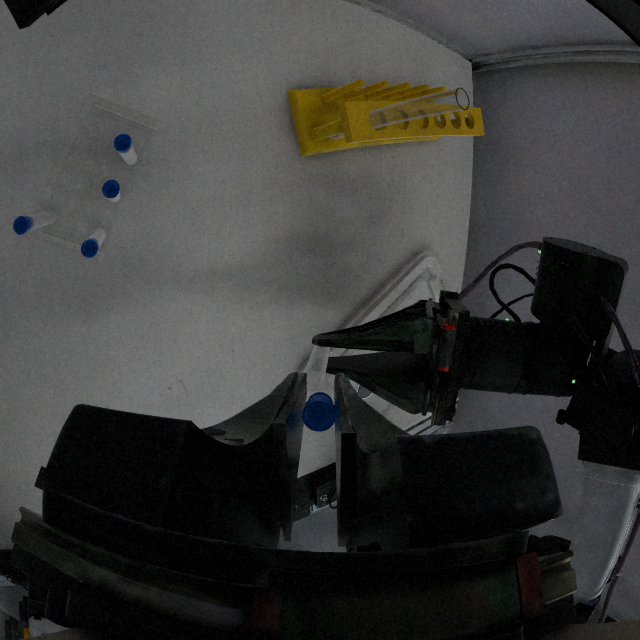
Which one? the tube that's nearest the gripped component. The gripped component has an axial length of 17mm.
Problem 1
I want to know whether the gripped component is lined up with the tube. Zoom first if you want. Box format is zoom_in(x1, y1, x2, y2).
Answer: zoom_in(270, 340, 370, 440)
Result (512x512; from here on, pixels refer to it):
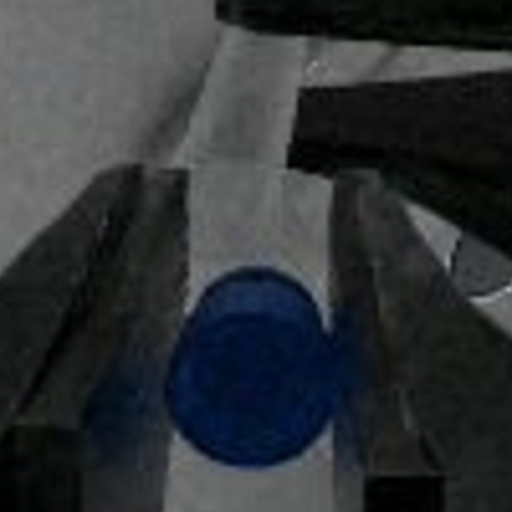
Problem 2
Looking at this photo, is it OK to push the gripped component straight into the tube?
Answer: No. Swing the gripped component's back end 8 deg further from the camera, pivoting on its leading end. Move the gripped component 5.9 mm to the left and 4.2 mm further from the camera. Then push it straight in.
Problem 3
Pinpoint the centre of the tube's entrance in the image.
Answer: [218, 211]
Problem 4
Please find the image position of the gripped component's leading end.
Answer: [257, 322]
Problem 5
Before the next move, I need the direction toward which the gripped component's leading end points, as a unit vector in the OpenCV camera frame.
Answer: [0.04, -0.06, 1.00]
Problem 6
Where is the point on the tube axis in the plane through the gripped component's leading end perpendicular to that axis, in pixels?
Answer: [179, 348]
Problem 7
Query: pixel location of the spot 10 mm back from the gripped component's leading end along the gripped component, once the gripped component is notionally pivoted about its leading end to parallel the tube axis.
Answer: [246, 377]
